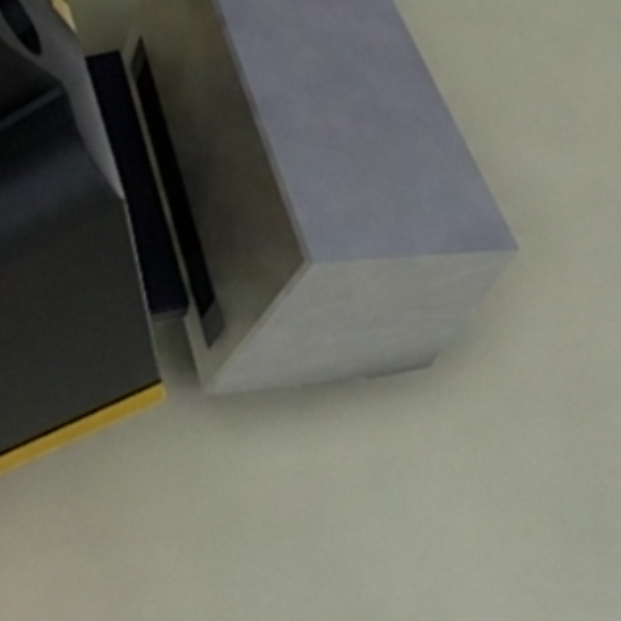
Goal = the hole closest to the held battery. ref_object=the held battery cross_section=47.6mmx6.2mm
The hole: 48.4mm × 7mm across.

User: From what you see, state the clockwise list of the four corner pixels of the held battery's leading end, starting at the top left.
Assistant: (120, 47), (191, 304), (189, 317), (120, 67)
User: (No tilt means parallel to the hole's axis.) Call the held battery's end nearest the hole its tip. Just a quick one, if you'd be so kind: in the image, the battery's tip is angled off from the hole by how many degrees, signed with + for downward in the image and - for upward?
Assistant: -10°
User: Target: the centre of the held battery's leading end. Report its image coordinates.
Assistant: (153, 176)
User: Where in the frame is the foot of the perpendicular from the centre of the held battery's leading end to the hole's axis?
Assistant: (155, 179)
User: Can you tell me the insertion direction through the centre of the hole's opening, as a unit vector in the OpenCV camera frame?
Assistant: [0.96, -0.05, 0.28]
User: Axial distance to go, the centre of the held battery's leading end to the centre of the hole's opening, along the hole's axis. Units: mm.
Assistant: 2.9 mm
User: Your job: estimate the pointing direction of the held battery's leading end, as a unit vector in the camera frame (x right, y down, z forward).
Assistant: [0.98, -0.21, 0.06]
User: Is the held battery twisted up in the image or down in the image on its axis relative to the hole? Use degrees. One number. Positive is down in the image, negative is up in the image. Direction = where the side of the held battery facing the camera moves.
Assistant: 7
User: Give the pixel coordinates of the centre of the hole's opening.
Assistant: (171, 179)
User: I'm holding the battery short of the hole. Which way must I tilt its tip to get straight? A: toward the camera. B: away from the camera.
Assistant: B
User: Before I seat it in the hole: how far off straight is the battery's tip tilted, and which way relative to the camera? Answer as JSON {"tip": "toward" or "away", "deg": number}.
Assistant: {"tip": "toward", "deg": 12}
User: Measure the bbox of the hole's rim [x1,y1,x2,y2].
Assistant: [136, 55, 215, 320]
